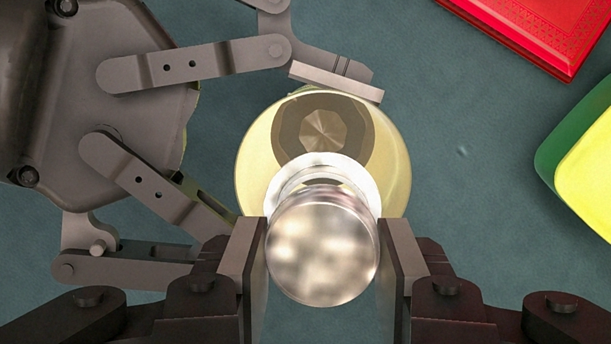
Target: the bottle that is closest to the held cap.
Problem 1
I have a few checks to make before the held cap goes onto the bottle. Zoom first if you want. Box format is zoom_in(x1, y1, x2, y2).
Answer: zoom_in(150, 104, 390, 344)
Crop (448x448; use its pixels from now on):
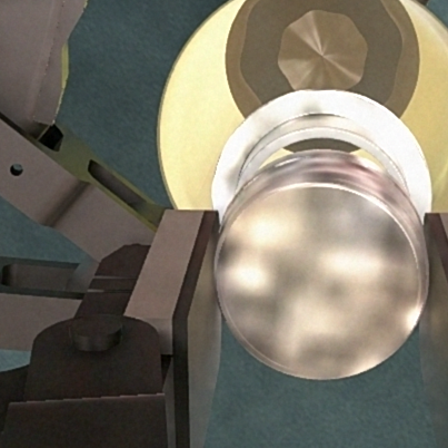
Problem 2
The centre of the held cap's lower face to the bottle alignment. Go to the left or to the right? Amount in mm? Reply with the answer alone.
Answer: 0.1 mm right
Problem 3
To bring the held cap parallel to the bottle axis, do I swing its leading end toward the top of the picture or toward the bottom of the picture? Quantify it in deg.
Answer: 2° down
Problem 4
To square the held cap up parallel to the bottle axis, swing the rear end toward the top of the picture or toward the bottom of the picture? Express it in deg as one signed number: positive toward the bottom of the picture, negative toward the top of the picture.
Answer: -2
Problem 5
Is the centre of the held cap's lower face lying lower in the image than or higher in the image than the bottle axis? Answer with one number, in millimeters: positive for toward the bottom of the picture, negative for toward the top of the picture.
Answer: 3.8
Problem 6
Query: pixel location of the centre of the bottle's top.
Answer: (321, 216)
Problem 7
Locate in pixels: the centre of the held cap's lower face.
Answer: (321, 250)
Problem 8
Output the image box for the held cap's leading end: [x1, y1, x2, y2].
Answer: [217, 148, 425, 348]
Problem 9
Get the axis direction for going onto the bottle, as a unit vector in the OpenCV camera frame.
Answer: [0.02, -0.17, 0.99]
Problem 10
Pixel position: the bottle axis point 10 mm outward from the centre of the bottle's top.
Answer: (322, 235)
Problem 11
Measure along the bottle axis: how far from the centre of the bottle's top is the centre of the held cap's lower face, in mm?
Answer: Can't tell exactly from nearly end-on: roughly 1 to 18 mm. A look from the side would settle it.
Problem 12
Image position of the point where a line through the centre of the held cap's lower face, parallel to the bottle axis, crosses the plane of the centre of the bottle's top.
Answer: (321, 243)
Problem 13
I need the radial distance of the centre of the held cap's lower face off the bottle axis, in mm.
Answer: 3.8
